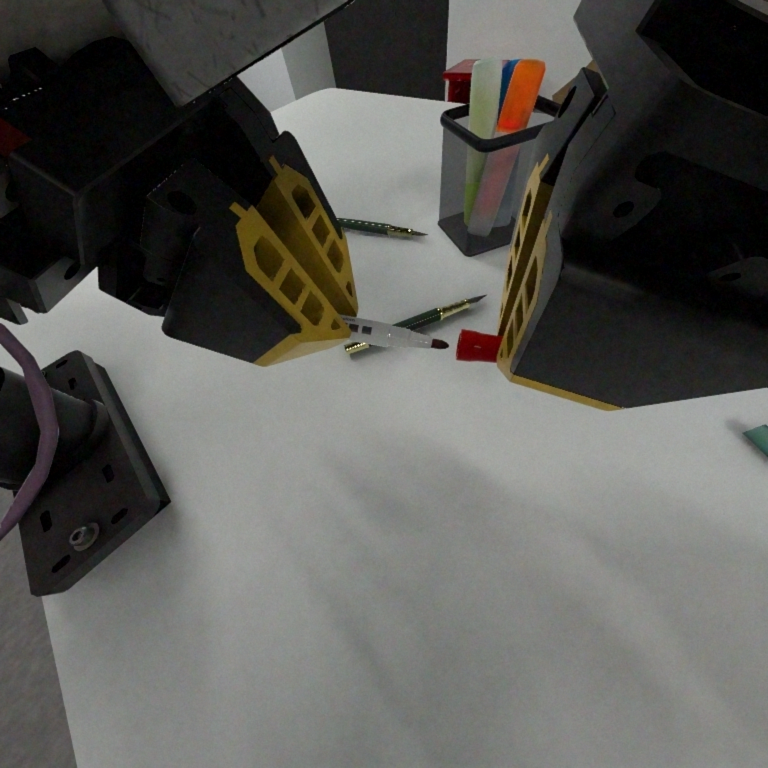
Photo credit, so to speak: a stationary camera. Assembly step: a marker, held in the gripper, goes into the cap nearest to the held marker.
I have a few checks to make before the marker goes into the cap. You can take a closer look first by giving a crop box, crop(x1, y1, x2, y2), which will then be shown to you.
crop(390, 290, 490, 390)
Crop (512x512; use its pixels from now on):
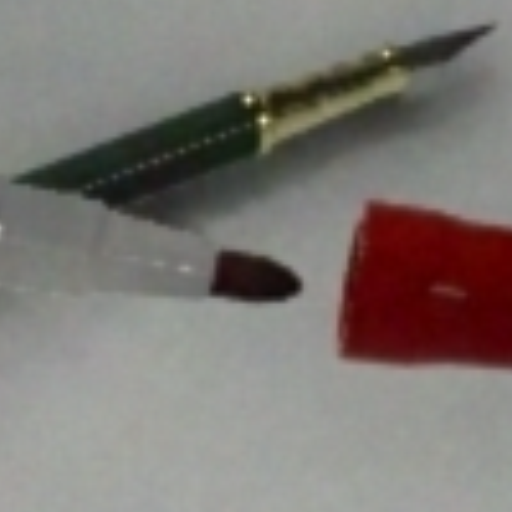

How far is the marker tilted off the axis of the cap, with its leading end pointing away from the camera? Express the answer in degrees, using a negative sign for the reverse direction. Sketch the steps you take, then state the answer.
If it were straight, the marker would be seen about 88° from end-on
It's seen about 83° from end-on
Its rear end leans 88 - 83 = 5° towards the camera, so its leading end points away from the camera
=> 5

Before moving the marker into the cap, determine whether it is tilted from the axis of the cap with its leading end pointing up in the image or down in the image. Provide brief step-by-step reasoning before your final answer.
Leading end at [302, 287]
20 mm back along its center line: [91, 250]
If it were straight, that would be at [91, 260]
The difference has a component of 9.7 px up in the image
At about 10.66 px/mm, that's 9.7 / 10.66 = 0.9 mm
Its rear end leans asin(0.9 / 20) = 3° that way, so its leading end points down in the image
=> down

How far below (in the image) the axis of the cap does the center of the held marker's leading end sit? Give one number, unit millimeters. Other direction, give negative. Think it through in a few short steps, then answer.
Leading end at [302, 287], cap at [349, 280]
Gap along the axis ≈ 3.5 mm
Pushed straight in, it lands at [340, 292]
Its miss has a component of 12.9 px down in the image
Scale that way ≈ 11.32 px/mm
Offset = 12.9 / 11.32 = 1.1 mm
=> 1.1

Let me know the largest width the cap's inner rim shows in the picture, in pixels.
123

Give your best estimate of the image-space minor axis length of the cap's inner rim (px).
8

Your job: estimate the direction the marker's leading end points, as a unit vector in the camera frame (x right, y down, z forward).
[0.98, 0.19, -0.07]
